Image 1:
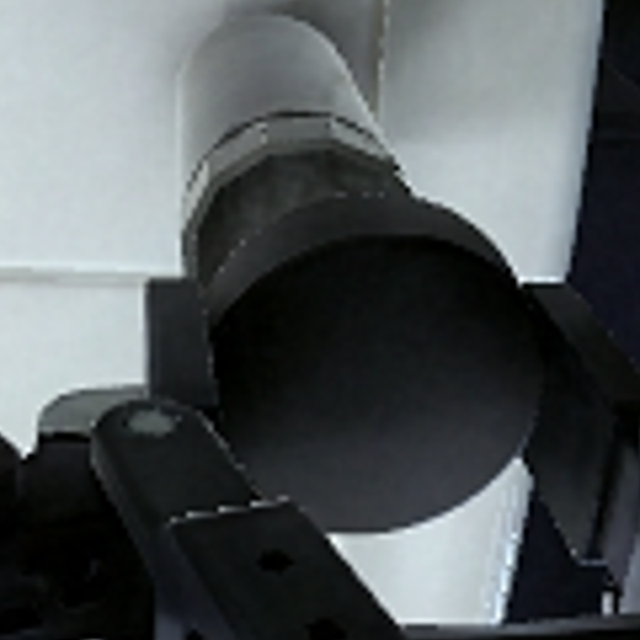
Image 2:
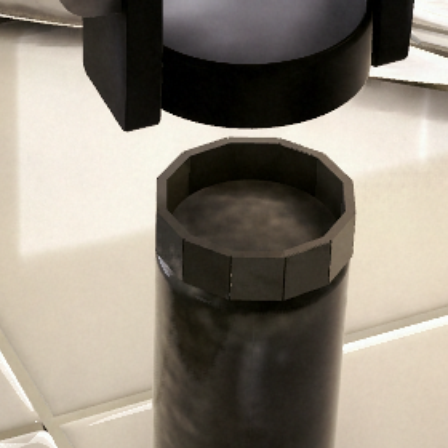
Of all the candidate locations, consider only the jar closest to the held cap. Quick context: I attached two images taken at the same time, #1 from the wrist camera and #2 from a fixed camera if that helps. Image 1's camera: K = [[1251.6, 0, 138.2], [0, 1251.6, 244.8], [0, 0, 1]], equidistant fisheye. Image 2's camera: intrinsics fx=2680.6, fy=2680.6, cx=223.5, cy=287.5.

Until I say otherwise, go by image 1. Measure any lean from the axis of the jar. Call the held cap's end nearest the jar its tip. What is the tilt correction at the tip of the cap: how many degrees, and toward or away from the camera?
4° away from the camera

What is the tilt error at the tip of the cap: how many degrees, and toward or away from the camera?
4° toward the camera

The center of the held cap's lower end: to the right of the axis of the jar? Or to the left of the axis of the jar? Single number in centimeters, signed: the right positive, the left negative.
0.40

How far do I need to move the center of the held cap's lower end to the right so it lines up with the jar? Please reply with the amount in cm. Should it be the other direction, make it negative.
-0.40

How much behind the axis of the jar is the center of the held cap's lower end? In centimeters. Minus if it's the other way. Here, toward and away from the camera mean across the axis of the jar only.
-0.03
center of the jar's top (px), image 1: (305, 256)
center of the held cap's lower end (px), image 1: (360, 346)
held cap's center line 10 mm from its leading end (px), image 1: (372, 387)
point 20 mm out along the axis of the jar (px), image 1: (320, 312)
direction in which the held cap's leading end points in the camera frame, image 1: [0.00, -0.46, 0.89]
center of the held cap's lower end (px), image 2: (248, 63)
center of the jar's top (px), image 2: (255, 194)
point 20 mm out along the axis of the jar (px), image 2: (260, 111)
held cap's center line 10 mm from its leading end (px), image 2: (248, 16)
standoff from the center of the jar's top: 3.31 cm
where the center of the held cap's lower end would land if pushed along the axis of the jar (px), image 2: (241, 203)
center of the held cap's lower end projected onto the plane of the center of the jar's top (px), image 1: (329, 247)

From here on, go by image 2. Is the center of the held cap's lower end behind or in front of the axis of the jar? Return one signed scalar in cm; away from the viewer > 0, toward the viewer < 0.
-0.31

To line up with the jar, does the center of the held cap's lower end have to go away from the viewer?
yes
